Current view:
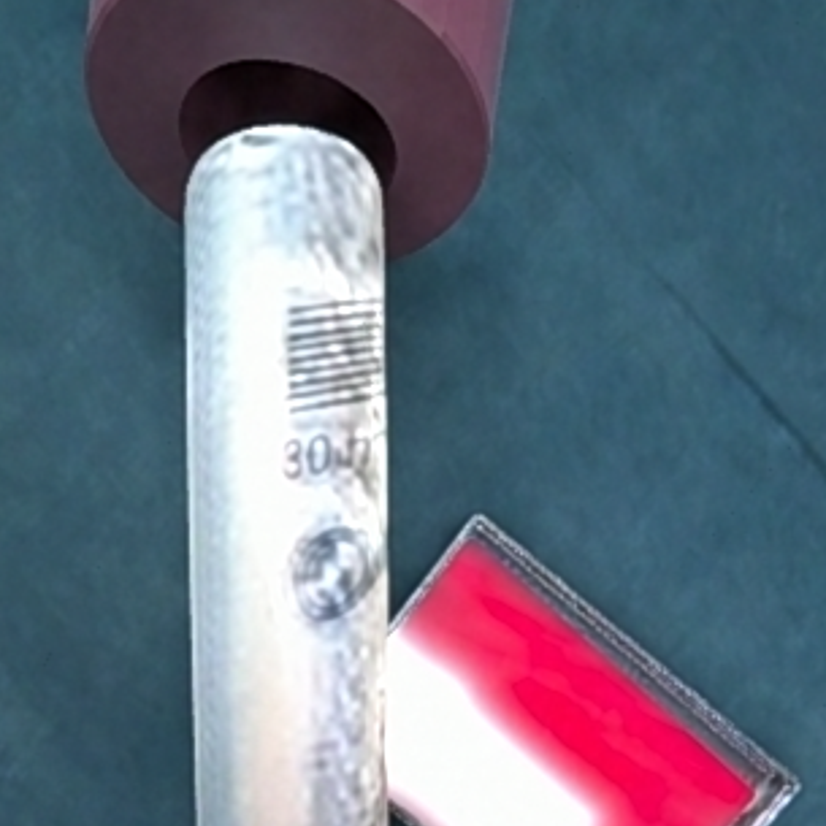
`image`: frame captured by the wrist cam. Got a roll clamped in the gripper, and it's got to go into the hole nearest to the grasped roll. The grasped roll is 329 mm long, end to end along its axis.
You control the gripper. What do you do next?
Swing the roll's rear end 9 degrees to the left, pivoting on its leading end. Shift the roll 3.8 mm toward the viewer. Then slide it straight in.
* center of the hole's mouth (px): (288, 154)
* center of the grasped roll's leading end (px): (283, 194)
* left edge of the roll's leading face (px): (187, 188)
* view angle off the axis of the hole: 56 degrees
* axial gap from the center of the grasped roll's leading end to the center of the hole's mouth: 4.2 mm
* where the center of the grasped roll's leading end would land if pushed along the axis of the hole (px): (286, 170)
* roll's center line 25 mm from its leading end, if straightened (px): (264, 338)
